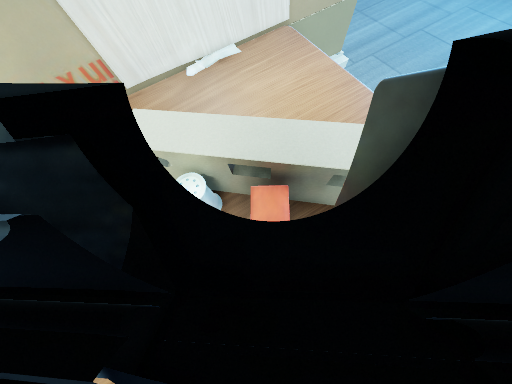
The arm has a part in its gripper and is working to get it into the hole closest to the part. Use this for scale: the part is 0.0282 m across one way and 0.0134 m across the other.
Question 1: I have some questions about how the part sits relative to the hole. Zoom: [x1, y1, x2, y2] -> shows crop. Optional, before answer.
[180, 120, 350, 290]
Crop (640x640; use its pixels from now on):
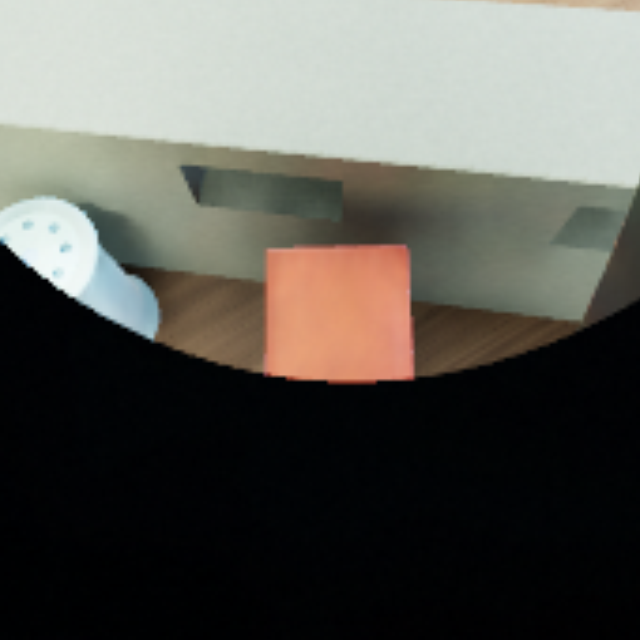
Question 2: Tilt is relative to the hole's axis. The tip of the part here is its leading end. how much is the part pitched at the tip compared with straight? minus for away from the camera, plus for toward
+10°
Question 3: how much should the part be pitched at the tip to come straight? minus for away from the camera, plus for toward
-10°
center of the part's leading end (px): (336, 253)
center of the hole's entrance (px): (264, 194)
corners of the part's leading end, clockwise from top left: (265, 248), (408, 244), (401, 257), (272, 260)
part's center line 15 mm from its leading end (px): (337, 325)
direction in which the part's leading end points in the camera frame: [-0.01, -0.99, 0.17]
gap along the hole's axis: 0.87 cm
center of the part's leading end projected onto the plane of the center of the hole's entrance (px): (341, 215)
